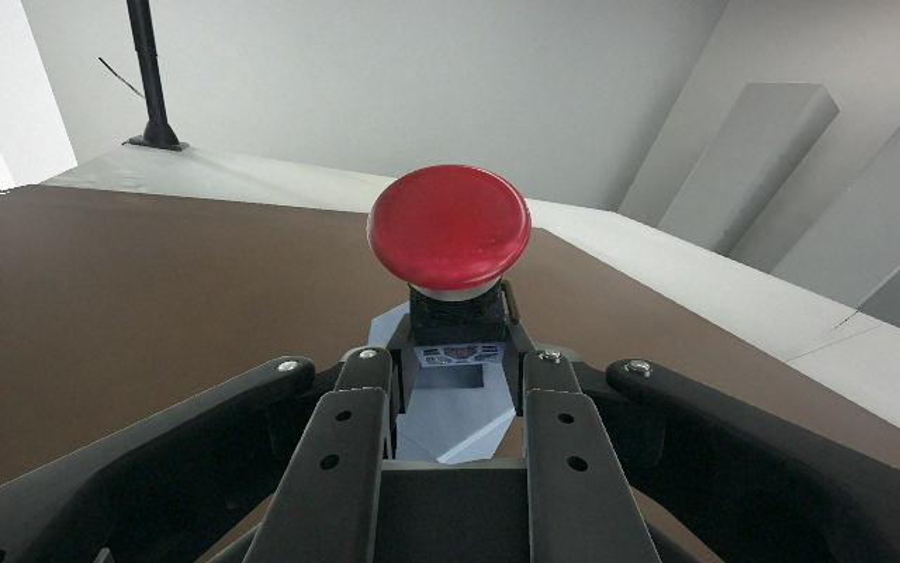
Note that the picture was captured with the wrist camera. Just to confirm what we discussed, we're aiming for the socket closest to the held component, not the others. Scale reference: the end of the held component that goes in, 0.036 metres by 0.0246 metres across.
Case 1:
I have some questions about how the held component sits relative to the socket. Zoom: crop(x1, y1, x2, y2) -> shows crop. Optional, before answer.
crop(360, 190, 640, 470)
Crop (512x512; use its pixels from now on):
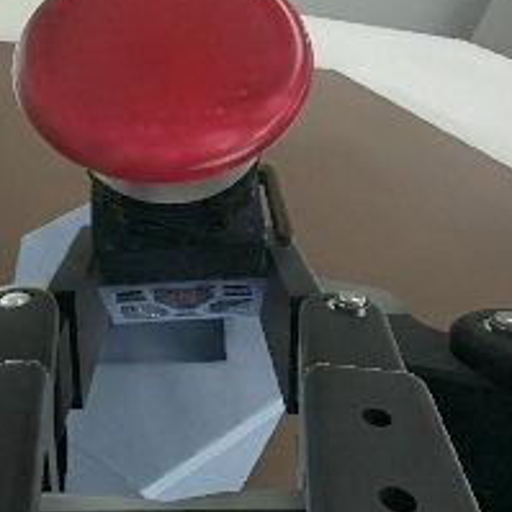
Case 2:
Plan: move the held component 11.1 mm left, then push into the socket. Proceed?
No. Twist the held component 2° clockwise, as seen from its back end. Then make that move, and slide it straight in.
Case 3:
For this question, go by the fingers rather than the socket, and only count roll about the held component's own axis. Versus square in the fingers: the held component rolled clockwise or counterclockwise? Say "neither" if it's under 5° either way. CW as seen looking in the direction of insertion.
neither
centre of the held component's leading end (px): (183, 276)
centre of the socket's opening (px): (144, 303)
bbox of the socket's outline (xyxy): [58, 248, 229, 365]
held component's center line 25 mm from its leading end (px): (177, 230)
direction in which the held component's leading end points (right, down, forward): [0.09, 0.56, 0.82]
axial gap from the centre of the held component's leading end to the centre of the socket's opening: 8.2 mm
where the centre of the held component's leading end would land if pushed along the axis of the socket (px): (185, 289)
